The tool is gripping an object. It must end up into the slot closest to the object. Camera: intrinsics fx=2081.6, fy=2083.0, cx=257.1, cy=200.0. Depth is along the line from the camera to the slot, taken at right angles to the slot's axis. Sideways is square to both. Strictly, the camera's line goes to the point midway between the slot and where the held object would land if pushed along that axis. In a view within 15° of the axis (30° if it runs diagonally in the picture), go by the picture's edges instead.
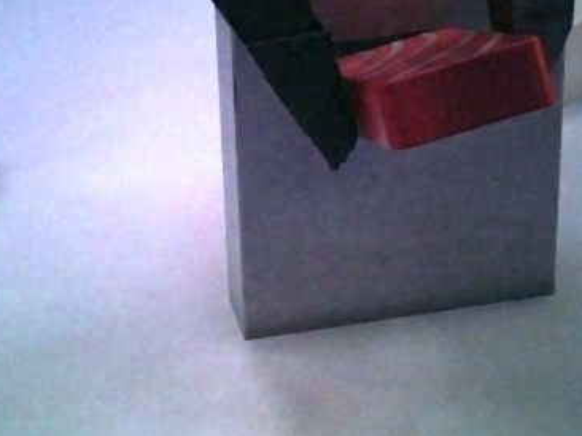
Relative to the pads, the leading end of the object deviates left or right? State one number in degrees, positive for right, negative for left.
-1

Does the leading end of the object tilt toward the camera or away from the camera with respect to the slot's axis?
away

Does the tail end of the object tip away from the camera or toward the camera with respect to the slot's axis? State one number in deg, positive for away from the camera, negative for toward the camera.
-24

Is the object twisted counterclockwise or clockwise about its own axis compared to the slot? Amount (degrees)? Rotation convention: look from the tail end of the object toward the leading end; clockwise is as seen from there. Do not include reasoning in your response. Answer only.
counterclockwise, 10°

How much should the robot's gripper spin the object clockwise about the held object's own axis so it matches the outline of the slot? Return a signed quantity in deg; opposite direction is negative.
10

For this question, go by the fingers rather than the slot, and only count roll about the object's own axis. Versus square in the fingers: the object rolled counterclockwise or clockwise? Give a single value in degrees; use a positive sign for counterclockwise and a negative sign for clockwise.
-1

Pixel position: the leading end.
(383, 75)

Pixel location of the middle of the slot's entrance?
(379, 67)

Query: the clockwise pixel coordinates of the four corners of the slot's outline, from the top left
(304, 45), (452, 27), (451, 87), (306, 106)

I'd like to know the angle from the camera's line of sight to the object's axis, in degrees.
10°

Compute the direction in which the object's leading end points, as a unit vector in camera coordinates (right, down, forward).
[-0.11, -0.10, 0.99]

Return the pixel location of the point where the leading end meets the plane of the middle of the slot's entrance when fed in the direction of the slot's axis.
(379, 69)

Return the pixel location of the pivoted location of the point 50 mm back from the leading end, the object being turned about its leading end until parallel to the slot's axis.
(463, 207)
